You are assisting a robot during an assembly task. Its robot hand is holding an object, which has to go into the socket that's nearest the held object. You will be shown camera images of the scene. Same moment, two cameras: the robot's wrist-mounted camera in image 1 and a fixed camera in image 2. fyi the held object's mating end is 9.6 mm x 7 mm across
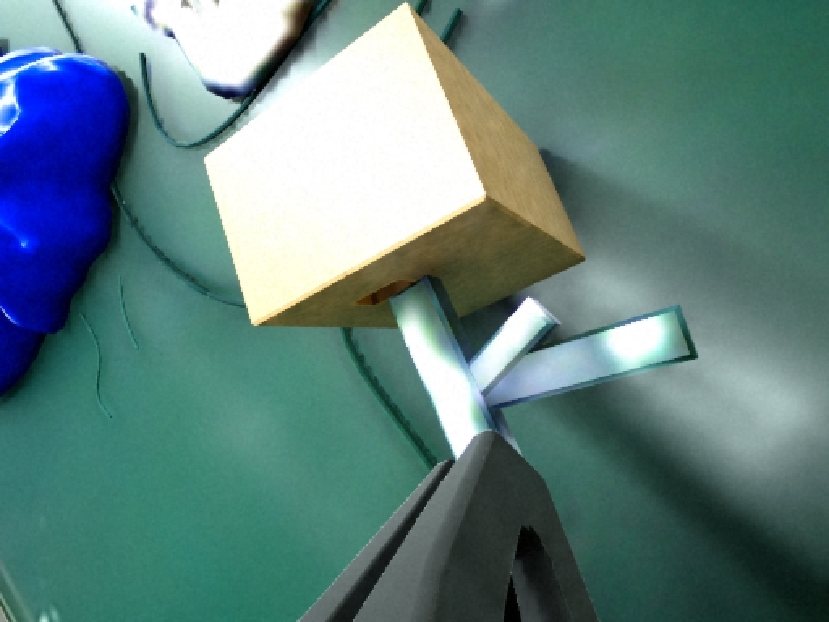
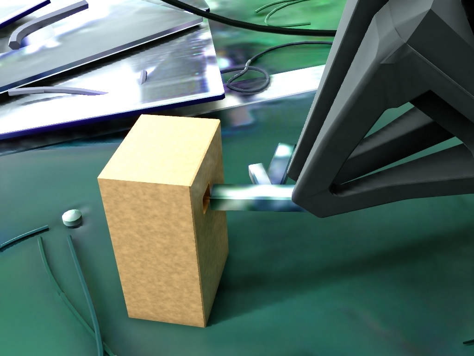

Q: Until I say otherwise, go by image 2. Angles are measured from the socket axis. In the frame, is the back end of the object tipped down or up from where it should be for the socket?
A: up

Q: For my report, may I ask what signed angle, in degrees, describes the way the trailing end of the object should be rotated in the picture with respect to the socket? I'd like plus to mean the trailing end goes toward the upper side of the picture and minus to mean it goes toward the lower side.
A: -2°

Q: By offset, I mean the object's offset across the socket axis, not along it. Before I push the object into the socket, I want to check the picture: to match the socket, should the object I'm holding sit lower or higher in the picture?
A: lower

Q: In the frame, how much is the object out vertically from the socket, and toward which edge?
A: 0.9 mm, toward the top edge

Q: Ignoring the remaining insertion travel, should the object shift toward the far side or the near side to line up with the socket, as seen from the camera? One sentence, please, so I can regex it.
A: It should shift toward the near side.

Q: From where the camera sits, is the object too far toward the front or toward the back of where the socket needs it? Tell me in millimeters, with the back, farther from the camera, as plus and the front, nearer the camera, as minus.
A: +5.0 mm

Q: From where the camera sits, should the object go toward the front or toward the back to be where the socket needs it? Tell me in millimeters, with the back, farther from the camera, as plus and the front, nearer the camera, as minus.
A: -5.0 mm
